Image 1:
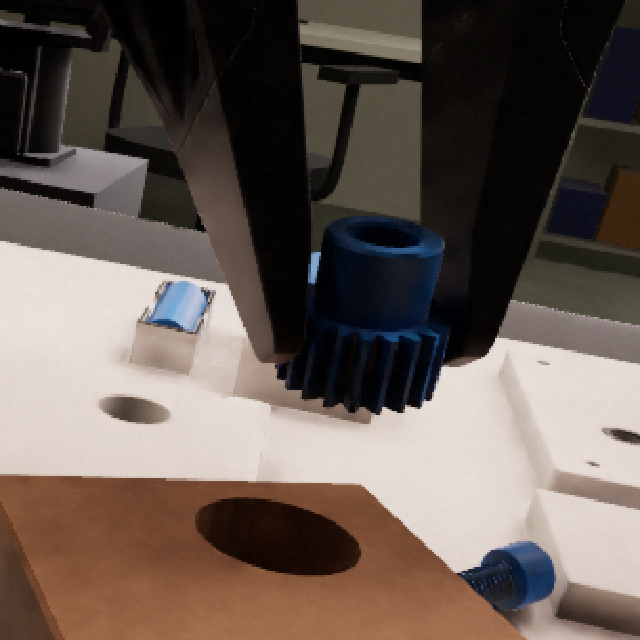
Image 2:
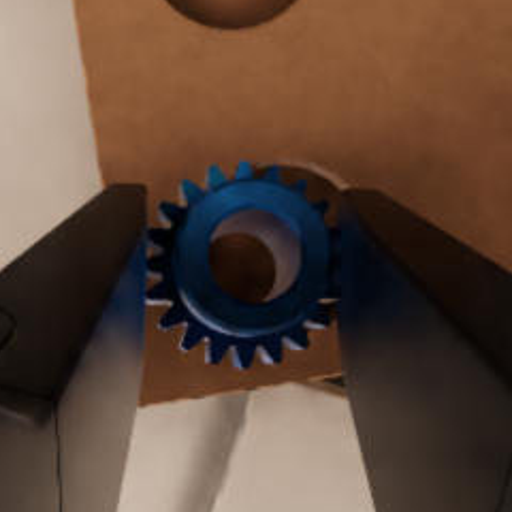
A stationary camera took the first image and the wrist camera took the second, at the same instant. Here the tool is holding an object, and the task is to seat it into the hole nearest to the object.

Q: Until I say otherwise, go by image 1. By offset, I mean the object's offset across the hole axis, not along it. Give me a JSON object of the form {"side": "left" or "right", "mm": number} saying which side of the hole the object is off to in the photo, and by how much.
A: {"side": "right", "mm": 5}

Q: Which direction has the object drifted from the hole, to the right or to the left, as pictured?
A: It has drifted to the right.

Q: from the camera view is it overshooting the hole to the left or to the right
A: to the right

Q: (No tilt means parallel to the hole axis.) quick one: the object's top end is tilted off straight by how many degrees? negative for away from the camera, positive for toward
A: +8°

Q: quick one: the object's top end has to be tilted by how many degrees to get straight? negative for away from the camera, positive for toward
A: -8°

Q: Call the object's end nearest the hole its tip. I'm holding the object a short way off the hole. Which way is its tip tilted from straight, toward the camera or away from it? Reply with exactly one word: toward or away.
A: away

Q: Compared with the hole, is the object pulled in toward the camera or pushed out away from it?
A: Pushed out

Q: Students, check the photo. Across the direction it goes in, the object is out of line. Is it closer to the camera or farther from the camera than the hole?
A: Farther

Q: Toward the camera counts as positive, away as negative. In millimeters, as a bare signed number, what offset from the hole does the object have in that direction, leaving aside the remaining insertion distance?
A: -5

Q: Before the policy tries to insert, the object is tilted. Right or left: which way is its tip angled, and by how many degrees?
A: Right, 3 degrees

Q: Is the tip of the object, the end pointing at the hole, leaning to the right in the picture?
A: Yes

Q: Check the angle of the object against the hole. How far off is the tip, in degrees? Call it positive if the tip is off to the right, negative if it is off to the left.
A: +3°
